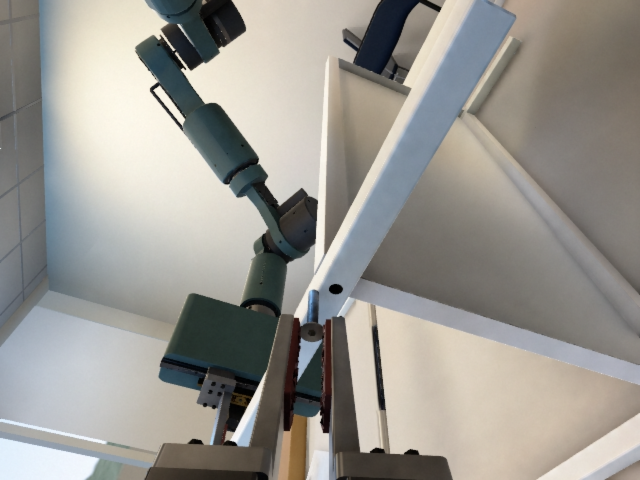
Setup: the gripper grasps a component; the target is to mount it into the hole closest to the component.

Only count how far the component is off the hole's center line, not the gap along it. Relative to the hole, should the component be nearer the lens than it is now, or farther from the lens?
Nearer
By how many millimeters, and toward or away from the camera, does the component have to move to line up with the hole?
1 mm toward the camera.
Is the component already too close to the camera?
No
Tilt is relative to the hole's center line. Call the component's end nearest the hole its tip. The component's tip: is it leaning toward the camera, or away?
away
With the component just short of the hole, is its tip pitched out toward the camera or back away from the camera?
Back away from the camera
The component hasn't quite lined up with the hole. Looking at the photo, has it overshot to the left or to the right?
It has overshot to the left.
